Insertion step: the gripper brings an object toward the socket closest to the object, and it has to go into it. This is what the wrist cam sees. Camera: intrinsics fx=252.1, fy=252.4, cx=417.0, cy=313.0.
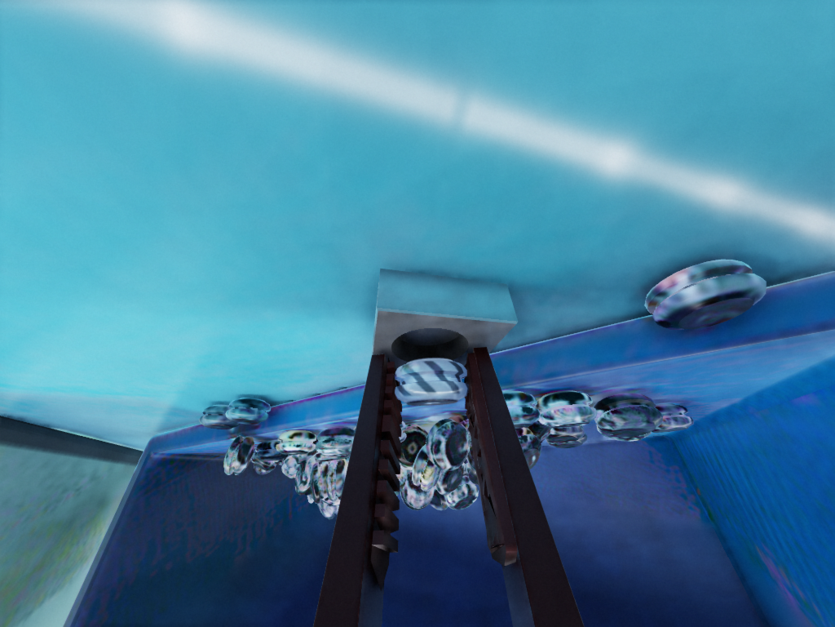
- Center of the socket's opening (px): (429, 348)
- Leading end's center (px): (429, 363)
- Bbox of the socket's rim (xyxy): [391, 328, 468, 364]
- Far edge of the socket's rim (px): (430, 364)
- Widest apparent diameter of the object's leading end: 63 px
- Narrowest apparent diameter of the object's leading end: 14 px
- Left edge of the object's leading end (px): (398, 364)
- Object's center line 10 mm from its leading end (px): (431, 396)
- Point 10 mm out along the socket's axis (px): (431, 380)
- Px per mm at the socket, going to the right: 3.3
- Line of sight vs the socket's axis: 62.7°
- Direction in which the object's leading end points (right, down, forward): [-0.04, -0.91, 0.41]
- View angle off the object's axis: 77.2°
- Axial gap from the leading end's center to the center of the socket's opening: 2.3 mm
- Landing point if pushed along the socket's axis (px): (429, 356)

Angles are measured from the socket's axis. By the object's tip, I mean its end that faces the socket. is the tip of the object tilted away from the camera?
no

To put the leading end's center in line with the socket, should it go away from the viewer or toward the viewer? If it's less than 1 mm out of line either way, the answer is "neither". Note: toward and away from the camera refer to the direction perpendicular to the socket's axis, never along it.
Toward

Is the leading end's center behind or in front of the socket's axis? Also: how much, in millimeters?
Behind, 5.7 mm
